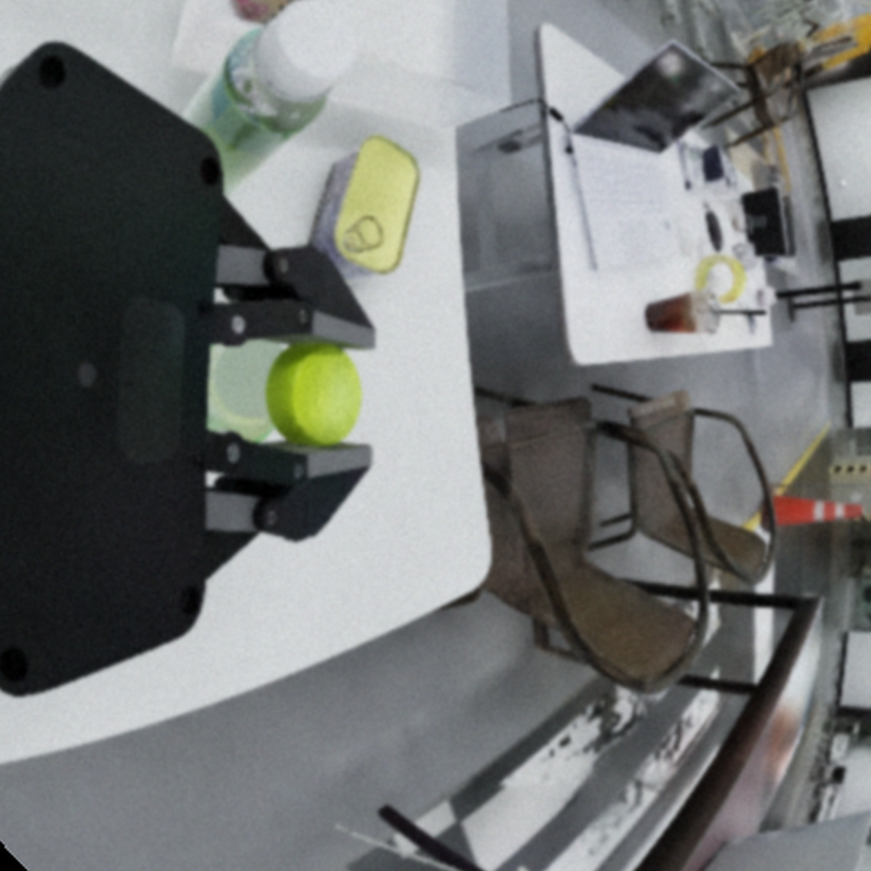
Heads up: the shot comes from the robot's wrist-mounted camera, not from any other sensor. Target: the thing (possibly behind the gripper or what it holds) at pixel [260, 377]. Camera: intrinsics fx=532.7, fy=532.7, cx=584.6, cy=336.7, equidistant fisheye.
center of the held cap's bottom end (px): (304, 394)
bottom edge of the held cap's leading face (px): (307, 445)
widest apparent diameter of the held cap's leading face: 103 px
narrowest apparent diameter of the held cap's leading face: 74 px
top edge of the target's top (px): (258, 335)
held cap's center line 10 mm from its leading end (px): (326, 394)
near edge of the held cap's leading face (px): (265, 397)
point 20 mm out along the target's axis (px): (284, 375)
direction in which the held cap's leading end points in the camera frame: [-0.95, 0.05, 0.32]
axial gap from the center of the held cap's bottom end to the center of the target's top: 15.2 mm
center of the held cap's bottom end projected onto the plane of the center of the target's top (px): (284, 394)
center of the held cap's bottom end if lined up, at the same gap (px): (278, 375)

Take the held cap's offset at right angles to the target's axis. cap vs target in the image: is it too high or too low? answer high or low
low

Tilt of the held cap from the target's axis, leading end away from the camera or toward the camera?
toward

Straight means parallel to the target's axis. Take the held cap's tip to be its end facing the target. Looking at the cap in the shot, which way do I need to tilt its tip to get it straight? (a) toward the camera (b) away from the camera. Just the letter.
b

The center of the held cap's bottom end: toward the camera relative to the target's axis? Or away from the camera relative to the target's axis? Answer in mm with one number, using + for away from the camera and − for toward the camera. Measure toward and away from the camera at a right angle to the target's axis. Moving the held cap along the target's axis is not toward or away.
+8.5

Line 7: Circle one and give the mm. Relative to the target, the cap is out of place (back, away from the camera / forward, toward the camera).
Back, away from the camera, 8.5 mm
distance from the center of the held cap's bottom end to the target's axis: 10.3 mm
